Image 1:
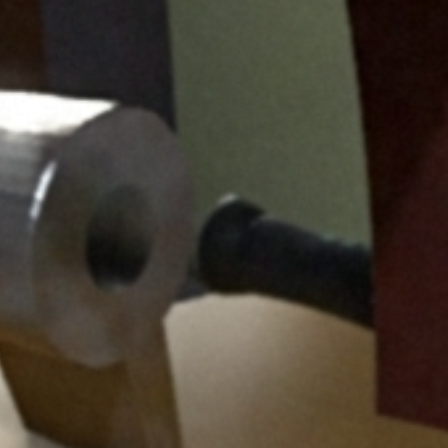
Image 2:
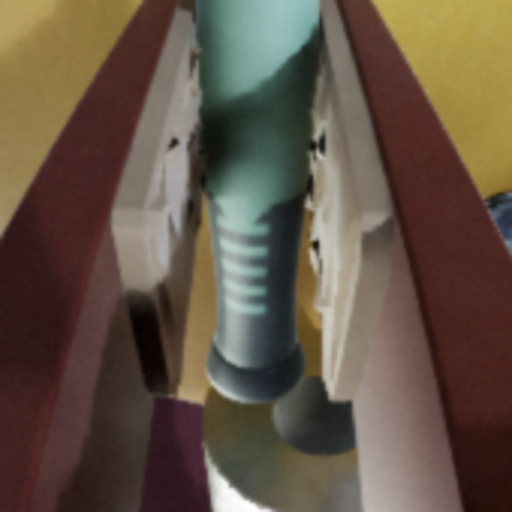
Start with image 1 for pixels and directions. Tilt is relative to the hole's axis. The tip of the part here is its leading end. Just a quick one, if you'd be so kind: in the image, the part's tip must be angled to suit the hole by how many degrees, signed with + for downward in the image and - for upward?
+2.5°
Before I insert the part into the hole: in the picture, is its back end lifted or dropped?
Dropped
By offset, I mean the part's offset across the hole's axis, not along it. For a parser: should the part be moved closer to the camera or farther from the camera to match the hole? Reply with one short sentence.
It should be moved closer to the camera.
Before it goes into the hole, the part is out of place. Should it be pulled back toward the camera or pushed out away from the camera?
Pulled back
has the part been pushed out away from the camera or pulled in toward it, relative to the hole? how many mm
pushed out away from the camera, 11 mm
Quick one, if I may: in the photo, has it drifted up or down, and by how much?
Up, 3 mm
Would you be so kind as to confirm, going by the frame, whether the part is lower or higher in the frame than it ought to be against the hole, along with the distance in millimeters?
Higher, 3 mm
